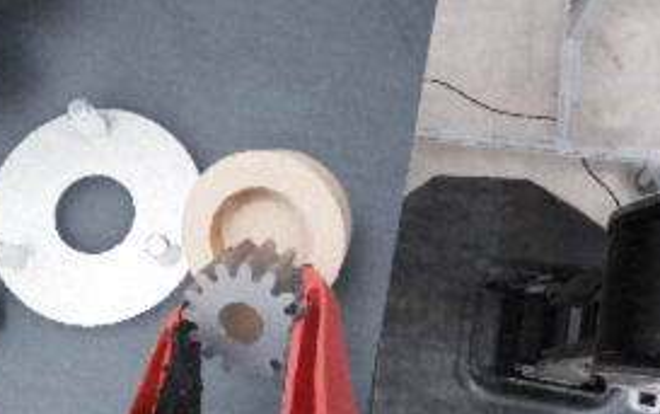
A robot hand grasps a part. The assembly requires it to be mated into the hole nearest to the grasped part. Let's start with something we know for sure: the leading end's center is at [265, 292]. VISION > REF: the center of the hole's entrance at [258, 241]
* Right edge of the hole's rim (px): [311, 243]
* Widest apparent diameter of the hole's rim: 107 px
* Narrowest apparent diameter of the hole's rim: 99 px
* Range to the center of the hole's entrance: 18.3 cm
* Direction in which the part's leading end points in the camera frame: [0.30, -0.42, 0.86]

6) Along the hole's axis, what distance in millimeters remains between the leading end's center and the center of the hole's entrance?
Hard to tell at this size: roughly 20 to 40 mm. A closer look would help.
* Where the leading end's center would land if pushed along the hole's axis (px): [280, 274]

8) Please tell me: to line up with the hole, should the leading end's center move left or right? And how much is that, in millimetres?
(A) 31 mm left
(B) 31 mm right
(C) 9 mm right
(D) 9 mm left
D

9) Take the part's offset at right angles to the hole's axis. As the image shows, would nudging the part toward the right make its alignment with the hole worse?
Yes

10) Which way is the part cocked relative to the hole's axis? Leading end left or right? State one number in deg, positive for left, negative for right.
-4

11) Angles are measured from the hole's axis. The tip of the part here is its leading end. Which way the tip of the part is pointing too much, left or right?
It points too much to the right.

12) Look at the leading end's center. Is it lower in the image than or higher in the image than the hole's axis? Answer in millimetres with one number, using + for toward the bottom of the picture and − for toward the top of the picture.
14

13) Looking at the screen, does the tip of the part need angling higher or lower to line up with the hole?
Lower

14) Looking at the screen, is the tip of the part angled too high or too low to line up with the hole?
Too high
